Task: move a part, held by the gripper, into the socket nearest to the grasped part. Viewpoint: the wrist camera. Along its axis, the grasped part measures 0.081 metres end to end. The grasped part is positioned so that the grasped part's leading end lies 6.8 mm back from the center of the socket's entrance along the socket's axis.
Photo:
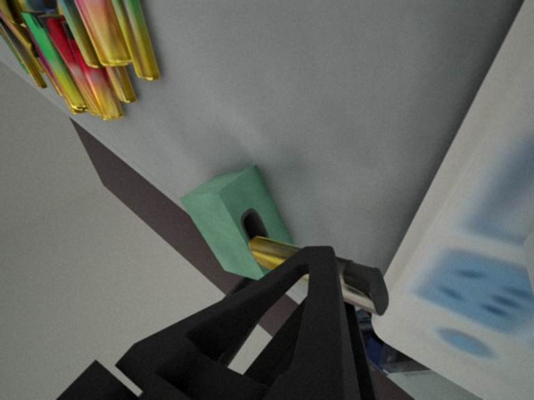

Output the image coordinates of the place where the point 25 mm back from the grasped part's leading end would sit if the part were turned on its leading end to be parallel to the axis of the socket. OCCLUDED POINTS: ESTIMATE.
[286, 254]
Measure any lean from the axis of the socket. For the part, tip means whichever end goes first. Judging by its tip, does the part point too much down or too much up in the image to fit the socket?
up
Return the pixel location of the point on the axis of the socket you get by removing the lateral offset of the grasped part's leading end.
[262, 229]
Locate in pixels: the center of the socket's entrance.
[255, 229]
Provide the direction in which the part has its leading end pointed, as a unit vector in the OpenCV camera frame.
[-0.60, -0.01, 0.80]
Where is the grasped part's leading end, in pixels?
[257, 250]
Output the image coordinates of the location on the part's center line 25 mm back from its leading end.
[282, 258]
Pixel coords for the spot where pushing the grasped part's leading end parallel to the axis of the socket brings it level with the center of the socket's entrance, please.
[250, 249]
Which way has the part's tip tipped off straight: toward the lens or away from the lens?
Away from the lens, by 7°.
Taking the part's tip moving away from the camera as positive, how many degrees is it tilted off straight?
7°
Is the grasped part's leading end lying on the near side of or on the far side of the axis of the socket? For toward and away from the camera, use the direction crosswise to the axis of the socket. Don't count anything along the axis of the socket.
near side
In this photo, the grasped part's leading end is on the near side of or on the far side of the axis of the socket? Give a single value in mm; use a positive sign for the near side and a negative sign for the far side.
2.1
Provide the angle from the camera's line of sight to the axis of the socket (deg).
42
